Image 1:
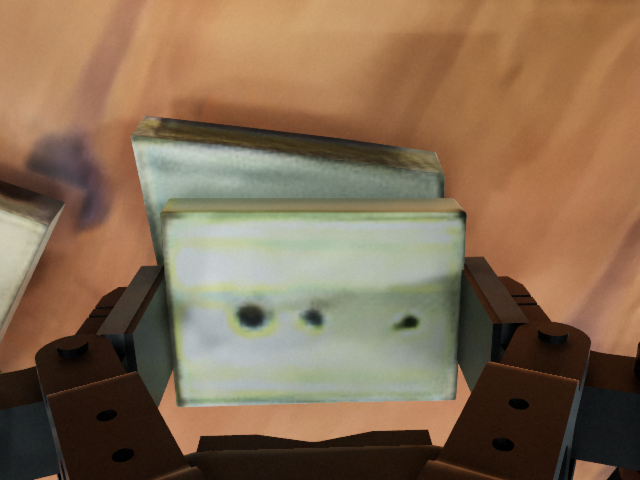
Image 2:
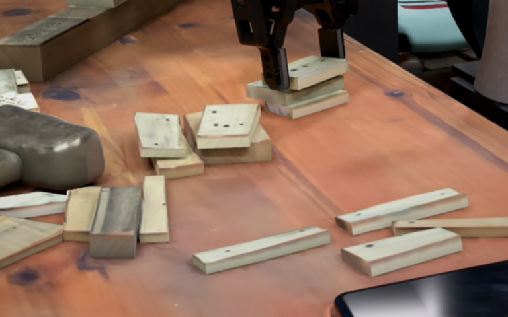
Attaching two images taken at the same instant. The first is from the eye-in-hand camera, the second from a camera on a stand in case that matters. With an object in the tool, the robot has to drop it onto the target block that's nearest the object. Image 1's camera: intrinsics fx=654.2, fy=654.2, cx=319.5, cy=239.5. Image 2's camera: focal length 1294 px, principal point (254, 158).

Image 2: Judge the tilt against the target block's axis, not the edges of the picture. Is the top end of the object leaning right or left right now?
Left
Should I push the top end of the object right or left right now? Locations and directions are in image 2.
Right
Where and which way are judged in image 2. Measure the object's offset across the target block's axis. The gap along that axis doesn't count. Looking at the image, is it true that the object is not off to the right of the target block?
No
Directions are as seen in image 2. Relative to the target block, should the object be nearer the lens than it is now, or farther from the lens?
Farther
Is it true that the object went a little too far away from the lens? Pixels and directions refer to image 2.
No
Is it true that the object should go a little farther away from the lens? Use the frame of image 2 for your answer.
Yes
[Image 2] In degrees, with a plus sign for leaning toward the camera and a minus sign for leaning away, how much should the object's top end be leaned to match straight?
+2.4°
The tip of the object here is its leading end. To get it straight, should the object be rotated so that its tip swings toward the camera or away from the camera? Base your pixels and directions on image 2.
Away from the camera
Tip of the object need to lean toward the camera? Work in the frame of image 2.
No
